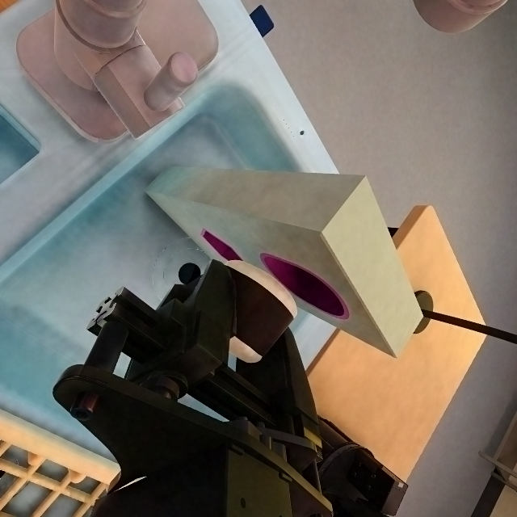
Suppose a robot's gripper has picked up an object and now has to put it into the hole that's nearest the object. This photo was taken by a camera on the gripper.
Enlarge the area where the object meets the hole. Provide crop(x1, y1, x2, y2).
crop(150, 160, 380, 390)
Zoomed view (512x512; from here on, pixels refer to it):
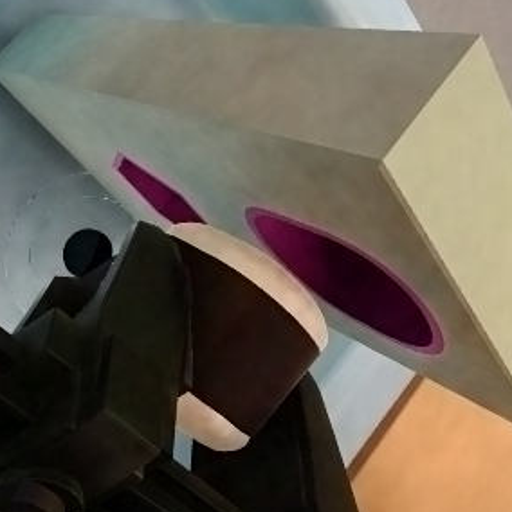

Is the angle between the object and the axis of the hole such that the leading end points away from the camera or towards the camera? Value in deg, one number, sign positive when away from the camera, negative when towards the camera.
0

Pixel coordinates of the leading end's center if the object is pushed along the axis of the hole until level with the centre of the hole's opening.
(287, 235)

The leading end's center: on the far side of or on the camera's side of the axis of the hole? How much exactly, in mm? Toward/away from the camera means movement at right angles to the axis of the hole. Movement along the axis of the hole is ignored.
2.7 mm to the camera's side

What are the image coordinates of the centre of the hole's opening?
(341, 281)

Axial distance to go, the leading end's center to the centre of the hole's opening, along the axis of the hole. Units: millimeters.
8.3 mm

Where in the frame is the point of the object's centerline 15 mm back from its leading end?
(214, 327)

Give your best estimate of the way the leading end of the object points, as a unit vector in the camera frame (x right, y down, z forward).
[0.61, -0.76, 0.23]

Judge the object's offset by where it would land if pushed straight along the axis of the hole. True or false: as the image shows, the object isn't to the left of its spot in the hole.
False

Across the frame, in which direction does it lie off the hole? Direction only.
left

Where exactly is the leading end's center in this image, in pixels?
(261, 267)
